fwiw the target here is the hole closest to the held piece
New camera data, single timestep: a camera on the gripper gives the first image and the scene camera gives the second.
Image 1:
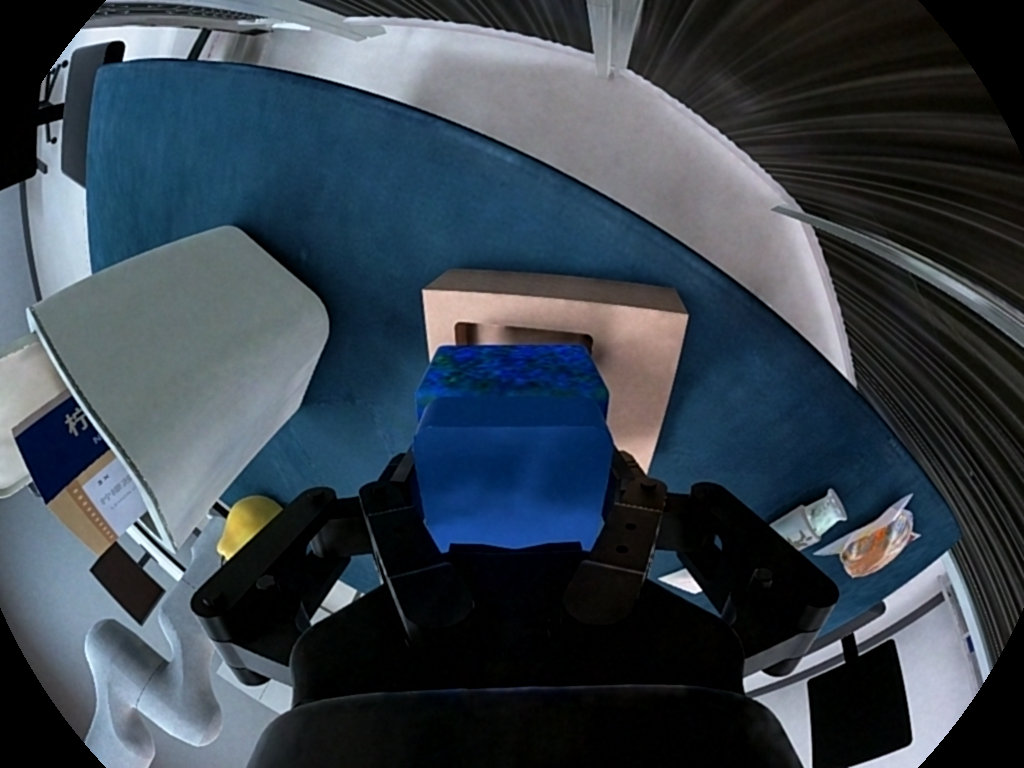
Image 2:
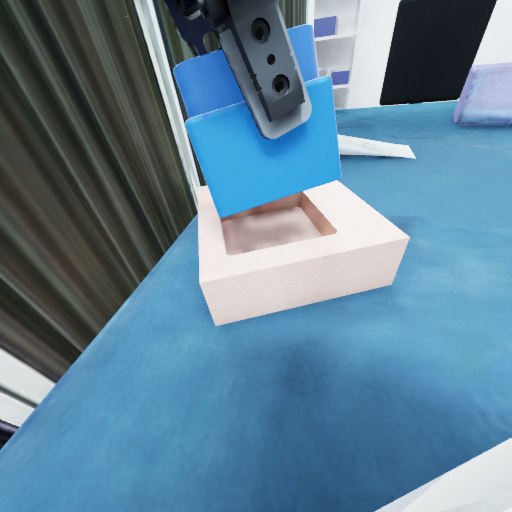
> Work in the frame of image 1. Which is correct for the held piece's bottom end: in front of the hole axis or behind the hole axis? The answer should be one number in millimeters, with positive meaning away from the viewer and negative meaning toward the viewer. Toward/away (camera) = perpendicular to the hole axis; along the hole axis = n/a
0
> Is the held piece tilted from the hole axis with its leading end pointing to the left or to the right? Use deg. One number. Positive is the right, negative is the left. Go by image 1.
-10.4
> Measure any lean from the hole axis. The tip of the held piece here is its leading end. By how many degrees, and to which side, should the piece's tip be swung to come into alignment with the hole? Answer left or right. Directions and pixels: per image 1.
10.4 degrees, right
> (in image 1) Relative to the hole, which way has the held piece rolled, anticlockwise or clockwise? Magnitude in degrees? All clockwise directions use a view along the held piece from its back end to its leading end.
anticlockwise, 1.0°
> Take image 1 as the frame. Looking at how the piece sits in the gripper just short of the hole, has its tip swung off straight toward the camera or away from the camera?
Its tip has swung 11.0° away from the camera.
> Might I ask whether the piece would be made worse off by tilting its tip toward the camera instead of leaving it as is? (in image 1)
No
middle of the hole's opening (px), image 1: (520,387)
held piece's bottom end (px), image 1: (511,411)
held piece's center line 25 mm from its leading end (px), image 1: (512,442)
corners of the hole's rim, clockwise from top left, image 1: (453,321), (594,334), (579,446), (462,429)
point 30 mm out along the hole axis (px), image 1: (506,424)
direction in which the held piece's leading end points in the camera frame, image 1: [-0.01, -0.43, 0.90]
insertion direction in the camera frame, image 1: [0.22, -0.53, 0.82]
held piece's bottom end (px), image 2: (267,187)
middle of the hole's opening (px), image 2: (269,216)
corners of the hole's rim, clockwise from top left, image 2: (217,203), (299,188), (339,233), (226,256)
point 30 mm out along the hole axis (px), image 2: (266,171)
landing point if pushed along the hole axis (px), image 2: (270,216)
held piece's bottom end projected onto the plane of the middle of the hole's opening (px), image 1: (520,388)
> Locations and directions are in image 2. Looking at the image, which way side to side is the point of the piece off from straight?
Right
